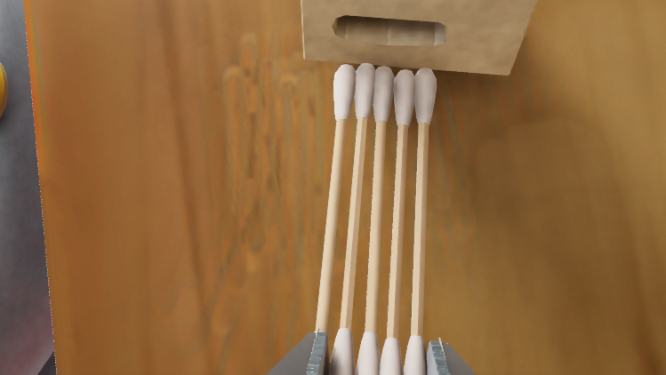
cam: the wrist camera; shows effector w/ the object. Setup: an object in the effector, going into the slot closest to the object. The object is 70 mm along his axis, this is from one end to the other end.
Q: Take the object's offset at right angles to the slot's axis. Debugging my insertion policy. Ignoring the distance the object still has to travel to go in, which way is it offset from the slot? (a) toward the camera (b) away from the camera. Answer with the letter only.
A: b

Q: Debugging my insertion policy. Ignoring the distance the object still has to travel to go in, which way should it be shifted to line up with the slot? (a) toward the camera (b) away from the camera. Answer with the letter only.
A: a

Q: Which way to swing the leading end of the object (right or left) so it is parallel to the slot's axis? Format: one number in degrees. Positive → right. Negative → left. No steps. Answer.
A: 0.0
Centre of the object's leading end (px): (387, 66)
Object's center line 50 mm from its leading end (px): (372, 300)
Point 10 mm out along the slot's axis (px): (388, 71)
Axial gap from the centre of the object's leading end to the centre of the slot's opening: 7 mm
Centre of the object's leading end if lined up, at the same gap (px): (388, 60)
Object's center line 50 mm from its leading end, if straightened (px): (372, 299)
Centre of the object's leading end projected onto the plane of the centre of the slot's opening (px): (389, 38)
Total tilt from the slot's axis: 0.3°
